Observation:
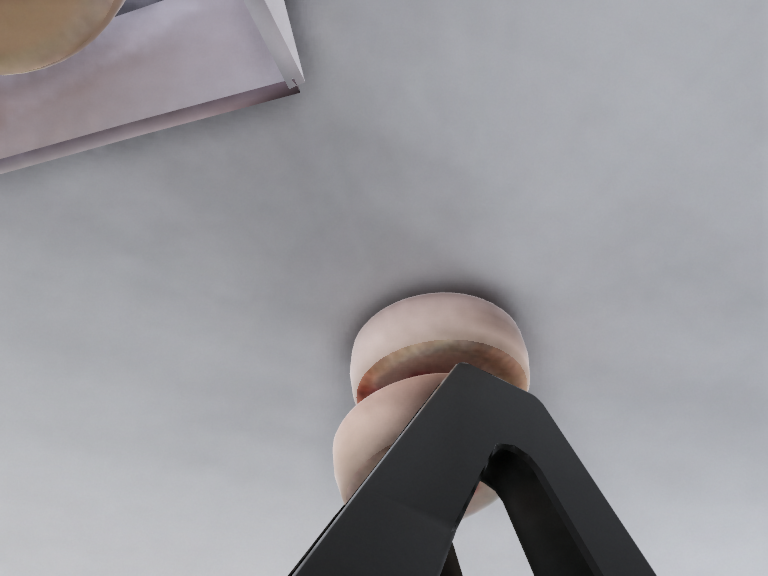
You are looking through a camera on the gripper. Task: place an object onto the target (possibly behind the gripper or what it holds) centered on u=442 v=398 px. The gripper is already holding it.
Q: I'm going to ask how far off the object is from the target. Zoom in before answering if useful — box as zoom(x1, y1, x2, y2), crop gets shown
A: zoom(170, 166, 580, 576)
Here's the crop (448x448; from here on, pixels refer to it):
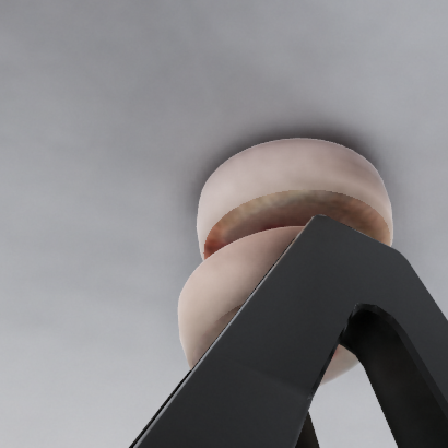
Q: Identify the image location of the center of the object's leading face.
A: (272, 284)
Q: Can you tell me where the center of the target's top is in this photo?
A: (297, 253)
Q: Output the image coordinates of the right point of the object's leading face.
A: (366, 262)
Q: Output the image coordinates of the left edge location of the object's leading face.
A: (177, 307)
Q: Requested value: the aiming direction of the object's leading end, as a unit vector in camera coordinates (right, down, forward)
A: [-0.21, -0.68, 0.70]
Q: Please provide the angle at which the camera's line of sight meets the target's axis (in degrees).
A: 54
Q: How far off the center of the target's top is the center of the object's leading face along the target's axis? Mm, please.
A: 3.0 mm
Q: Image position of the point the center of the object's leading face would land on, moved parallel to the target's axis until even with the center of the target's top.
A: (270, 266)
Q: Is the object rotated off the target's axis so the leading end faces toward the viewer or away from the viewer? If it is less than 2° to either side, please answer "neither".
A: neither
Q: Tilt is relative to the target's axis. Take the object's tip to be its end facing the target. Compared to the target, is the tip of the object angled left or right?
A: Left.
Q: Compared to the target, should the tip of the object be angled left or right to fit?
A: Right.
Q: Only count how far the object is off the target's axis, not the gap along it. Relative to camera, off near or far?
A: Far
